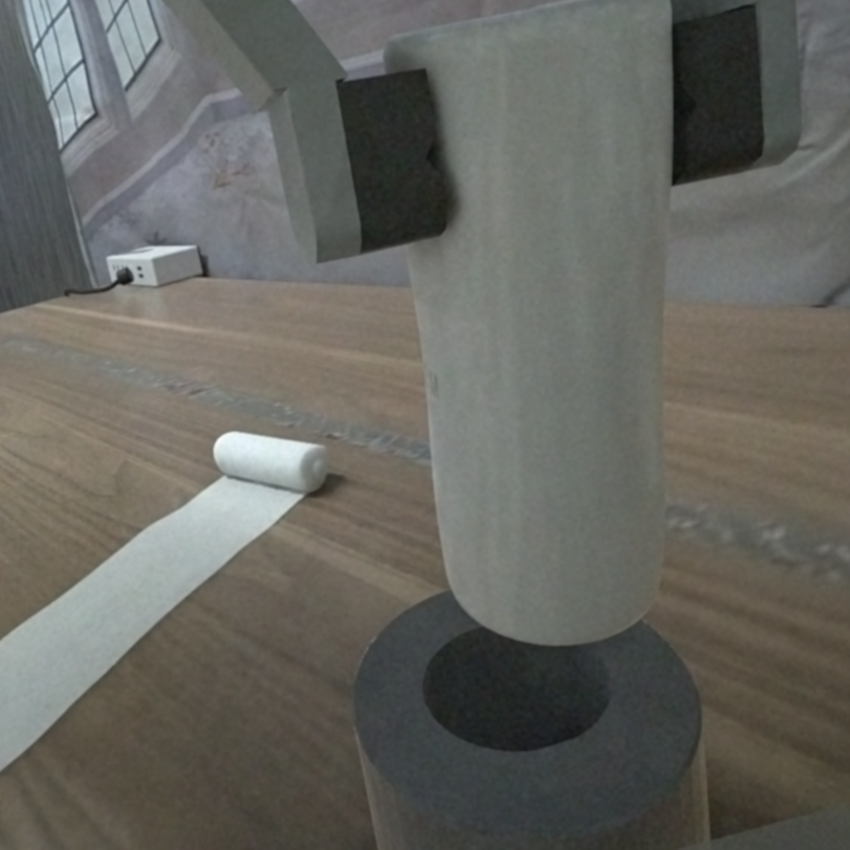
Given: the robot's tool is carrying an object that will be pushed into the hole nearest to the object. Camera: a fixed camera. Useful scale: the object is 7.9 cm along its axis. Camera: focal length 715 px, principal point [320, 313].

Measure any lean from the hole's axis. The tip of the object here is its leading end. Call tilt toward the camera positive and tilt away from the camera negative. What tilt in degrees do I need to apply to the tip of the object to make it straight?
+8°

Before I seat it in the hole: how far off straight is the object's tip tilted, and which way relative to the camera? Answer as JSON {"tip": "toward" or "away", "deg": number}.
{"tip": "away", "deg": 8}

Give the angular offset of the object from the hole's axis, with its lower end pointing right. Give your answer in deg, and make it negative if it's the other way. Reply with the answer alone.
-2

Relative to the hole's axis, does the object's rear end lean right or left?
right

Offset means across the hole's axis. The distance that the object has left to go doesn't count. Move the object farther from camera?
Yes

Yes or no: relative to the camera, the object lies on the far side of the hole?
No
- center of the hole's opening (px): [514, 679]
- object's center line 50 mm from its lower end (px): [533, 260]
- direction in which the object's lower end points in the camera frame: [0.16, 0.92, 0.37]
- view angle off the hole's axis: 49 deg
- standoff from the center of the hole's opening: 27.8 mm
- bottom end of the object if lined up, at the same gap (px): [495, 538]
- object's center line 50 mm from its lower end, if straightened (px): [513, 248]
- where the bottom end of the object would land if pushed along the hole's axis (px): [567, 723]
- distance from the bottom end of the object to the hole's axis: 12.4 mm
